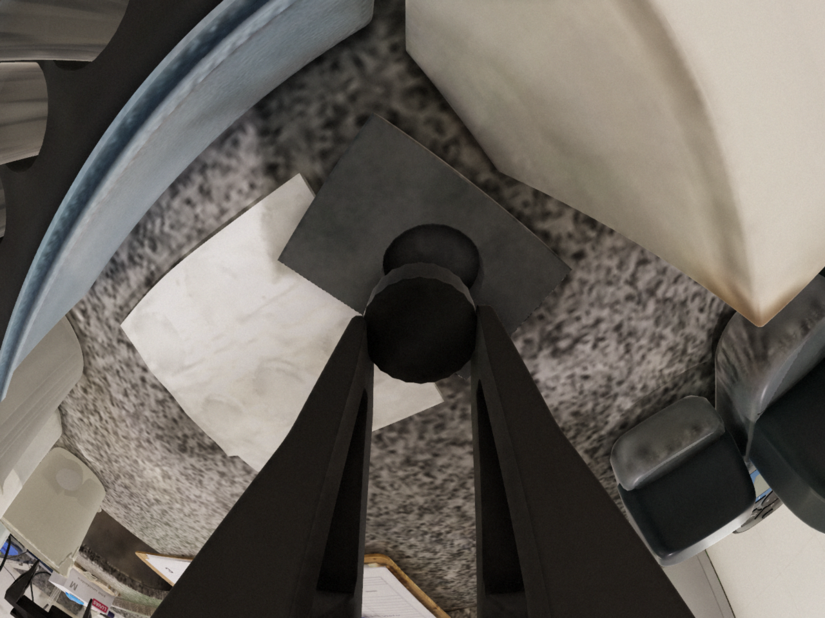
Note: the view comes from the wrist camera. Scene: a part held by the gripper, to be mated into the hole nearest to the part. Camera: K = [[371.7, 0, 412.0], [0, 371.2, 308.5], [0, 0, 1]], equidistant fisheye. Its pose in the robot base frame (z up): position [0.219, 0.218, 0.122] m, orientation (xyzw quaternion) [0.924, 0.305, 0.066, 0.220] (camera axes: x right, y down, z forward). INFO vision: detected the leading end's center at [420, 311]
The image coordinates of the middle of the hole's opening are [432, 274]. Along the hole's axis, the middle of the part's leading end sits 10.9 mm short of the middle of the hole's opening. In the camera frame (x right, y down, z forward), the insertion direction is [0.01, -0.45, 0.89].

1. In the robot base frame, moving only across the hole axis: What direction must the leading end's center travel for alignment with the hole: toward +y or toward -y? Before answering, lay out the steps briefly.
Move to the right ≈ 3.5 mm, along [0.76, 0.65, 0.00]
Move further from the camera ≈ -5.3 mm, along [0.65, -0.76, 0.00]
y: 3.5 × 0.65 + -5.3 × -0.76 = 6.3 mm
Final answer: +y
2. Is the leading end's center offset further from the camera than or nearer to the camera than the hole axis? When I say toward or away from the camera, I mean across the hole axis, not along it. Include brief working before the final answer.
Leading end at [420, 311], hole at [432, 274]
Gap along the axis ≈ 10.9 mm
Pushed straight in, it lands at [420, 293]
Its miss has a component of 18.3 px further from the camera
Scale that way ≈ 3.46 px/mm
Offset = 18.3 / 3.46 = 5.3 mm
Final answer: Further
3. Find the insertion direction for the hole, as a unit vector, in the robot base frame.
[0.00, 0.00, -1.00]
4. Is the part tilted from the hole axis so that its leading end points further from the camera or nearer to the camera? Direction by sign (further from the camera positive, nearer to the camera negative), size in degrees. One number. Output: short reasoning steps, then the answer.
Leading end at [420, 311]
10 mm back along its center line: [420, 329]
If it were straight, that would be at [421, 332]
The difference has a component of 2.6 px nearer to the camera
At about 3.96 px/mm, that's 2.6 / 3.96 = 0.7 mm
Its tail end leans asin(0.7 / 10) = 4° that way, so its leading end points further from the camera
Final answer: 4
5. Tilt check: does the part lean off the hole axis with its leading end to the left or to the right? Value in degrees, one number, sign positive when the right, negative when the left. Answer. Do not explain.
0
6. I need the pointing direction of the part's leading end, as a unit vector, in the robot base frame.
[0.04, -0.05, -1.00]
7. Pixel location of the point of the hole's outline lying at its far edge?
[434, 320]
